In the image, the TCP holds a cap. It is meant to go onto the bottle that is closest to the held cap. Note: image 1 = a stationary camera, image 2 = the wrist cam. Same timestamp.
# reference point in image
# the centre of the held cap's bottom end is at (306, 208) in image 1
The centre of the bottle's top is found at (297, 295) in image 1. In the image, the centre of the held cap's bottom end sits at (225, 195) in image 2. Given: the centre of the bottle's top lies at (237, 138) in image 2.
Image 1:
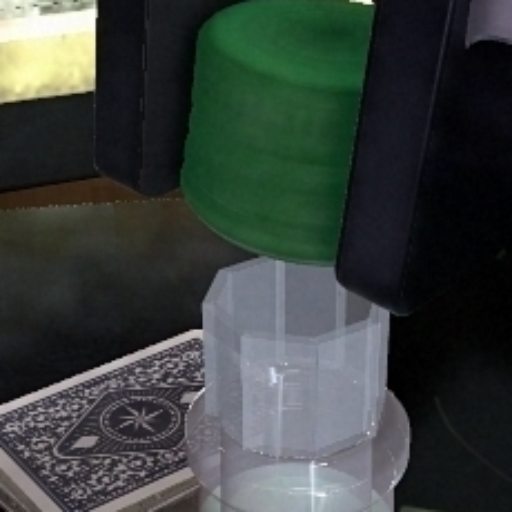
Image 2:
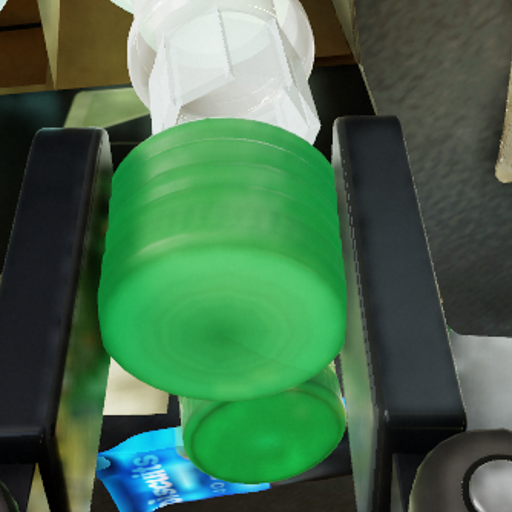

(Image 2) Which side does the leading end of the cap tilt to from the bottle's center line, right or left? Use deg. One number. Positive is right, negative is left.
7.0
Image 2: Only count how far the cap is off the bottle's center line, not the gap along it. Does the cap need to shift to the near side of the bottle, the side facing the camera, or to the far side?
far
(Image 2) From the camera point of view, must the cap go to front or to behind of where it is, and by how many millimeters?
To behind, 2 mm
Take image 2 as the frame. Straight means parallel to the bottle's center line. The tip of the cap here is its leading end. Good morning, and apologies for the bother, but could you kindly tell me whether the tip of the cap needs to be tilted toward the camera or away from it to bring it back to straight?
Away
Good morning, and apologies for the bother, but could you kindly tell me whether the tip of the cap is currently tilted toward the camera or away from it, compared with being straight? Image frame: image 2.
Toward
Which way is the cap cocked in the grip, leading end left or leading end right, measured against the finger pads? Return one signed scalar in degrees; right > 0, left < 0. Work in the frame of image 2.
0.3
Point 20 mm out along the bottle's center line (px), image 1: (298, 120)
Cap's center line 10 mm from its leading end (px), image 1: (320, 116)
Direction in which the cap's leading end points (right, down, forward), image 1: [-0.06, 0.84, 0.53]
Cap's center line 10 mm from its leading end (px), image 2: (224, 266)
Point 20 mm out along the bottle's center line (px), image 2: (260, 260)
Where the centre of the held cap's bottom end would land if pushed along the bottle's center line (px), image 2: (214, 126)
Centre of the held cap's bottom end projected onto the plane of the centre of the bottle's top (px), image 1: (305, 311)
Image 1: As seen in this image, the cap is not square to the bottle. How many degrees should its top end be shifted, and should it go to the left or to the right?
6.9 degrees, to the left
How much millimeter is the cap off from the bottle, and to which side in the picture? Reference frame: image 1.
1 mm to the right
